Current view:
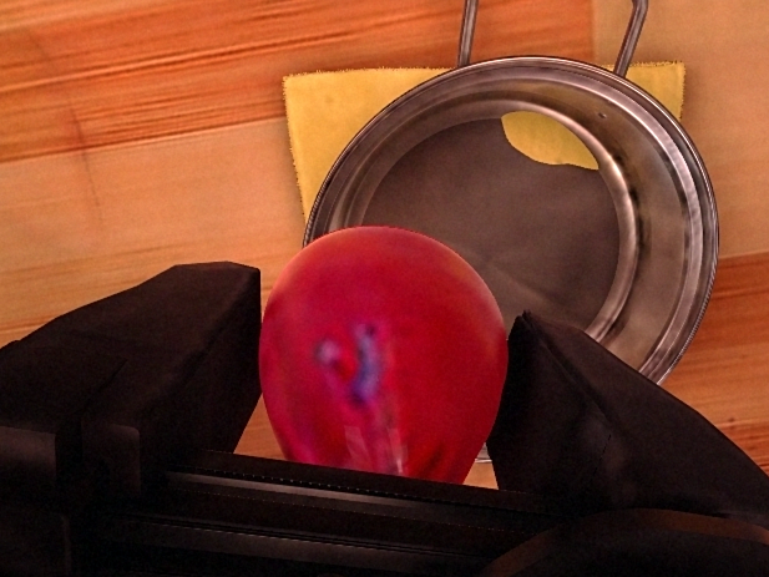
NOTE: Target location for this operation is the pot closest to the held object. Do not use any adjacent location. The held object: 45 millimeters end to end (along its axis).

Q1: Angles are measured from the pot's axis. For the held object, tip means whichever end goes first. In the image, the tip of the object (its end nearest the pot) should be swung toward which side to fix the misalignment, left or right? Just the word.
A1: right
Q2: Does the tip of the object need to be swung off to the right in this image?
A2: Yes.
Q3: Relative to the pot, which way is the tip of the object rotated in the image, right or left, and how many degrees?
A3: Left, 3 degrees
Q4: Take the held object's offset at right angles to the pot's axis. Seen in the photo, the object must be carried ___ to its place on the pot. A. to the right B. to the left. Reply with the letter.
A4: A
